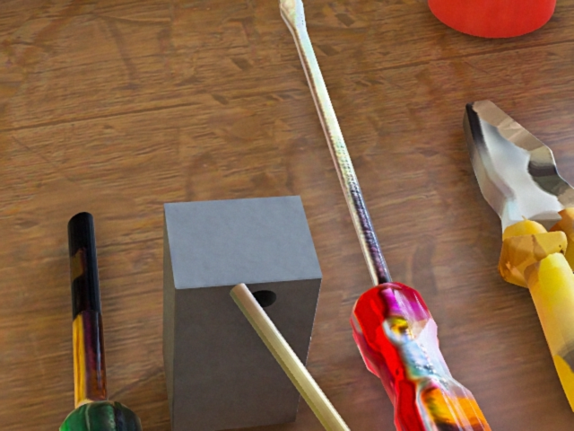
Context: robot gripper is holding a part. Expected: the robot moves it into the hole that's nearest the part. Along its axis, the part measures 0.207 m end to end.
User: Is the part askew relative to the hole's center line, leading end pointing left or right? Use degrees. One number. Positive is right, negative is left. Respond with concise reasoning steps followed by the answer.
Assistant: Leading end at (236, 288)
30 mm back along its center line: (298, 383)
If it were straight, that would be at (255, 386)
The difference has a component of 42.3 px right
At about 4.27 px/mm, that's 42.3 / 4.27 = 9.9 mm
Its rear end leans asin(9.9 / 30) = 19° that way, so its leading end points left
Final answer: -19

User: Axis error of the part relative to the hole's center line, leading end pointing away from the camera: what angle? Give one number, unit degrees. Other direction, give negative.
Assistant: -12

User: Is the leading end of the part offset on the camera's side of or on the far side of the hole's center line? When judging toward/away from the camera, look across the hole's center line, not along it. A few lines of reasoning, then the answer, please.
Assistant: Leading end at (236, 288), hole at (261, 299)
Gap along the axis ≈ 3.1 mm
Pushed straight in, it lands at (235, 279)
Its miss has a component of 25.0 px towards the camera
Scale that way ≈ 2.46 px/mm
Offset = 25.0 / 2.46 = 10.2 mm
Final answer: camera's side
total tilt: 23°
